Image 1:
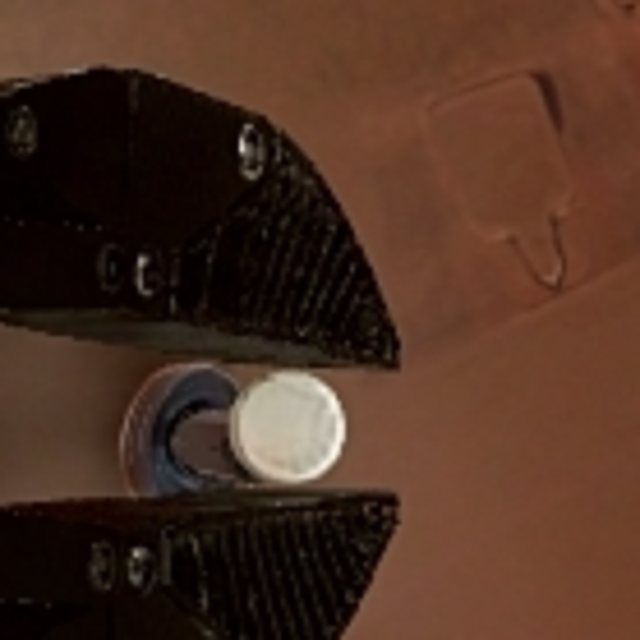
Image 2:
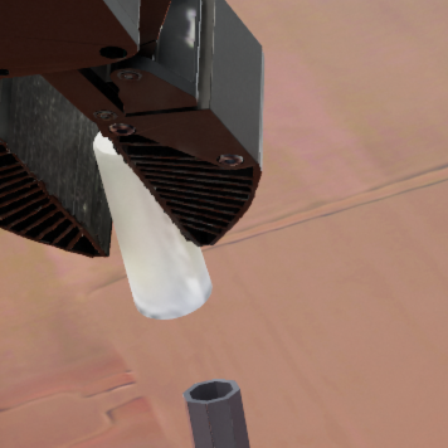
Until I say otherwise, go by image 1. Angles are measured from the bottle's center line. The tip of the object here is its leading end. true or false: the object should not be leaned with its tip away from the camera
true

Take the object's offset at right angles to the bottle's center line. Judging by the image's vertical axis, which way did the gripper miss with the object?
Up

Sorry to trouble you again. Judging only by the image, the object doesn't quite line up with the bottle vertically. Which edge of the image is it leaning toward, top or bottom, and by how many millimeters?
Top, 3.8 mm

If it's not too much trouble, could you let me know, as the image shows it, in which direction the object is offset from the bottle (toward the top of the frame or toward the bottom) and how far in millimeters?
Toward the top of the frame, 3.8 mm

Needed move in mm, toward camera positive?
-2.6 mm

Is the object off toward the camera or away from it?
toward
